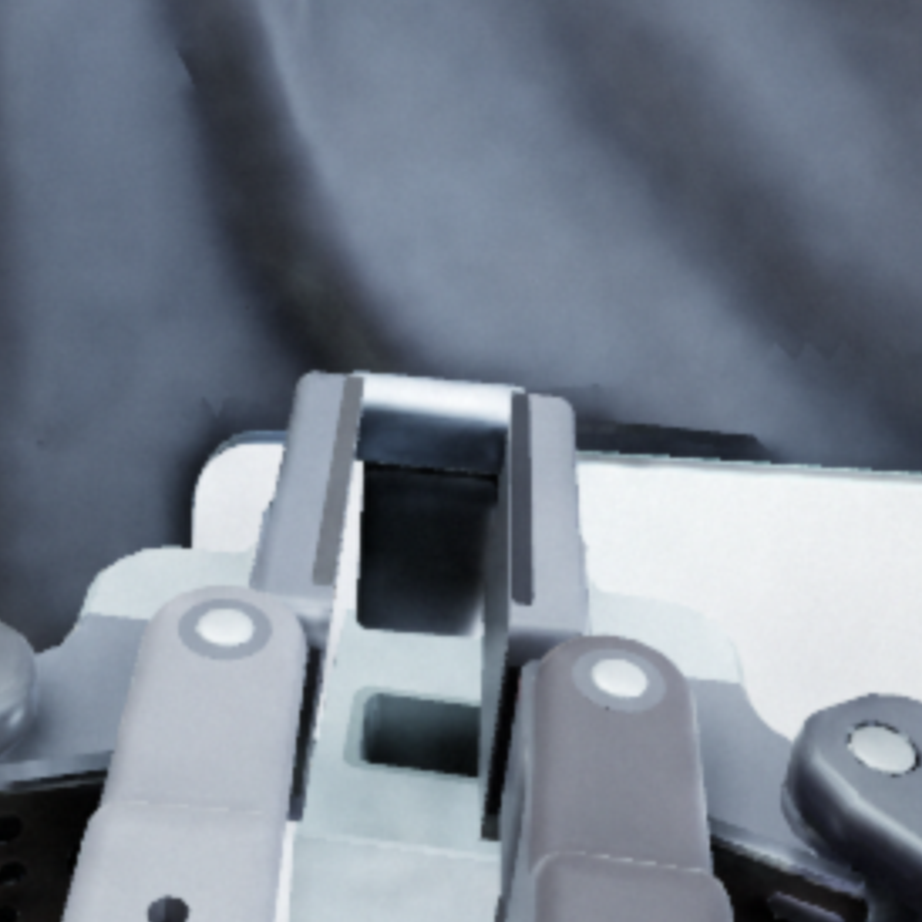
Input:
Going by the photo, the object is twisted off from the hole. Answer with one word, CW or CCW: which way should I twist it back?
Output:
CW
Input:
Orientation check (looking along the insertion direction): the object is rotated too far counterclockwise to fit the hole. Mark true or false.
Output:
True
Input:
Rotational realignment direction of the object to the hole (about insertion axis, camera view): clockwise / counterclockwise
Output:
clockwise
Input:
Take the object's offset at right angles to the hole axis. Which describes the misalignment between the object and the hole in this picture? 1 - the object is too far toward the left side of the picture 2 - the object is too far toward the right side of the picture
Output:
1
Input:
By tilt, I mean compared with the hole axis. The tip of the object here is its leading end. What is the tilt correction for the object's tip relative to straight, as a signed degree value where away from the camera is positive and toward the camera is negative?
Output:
+2°
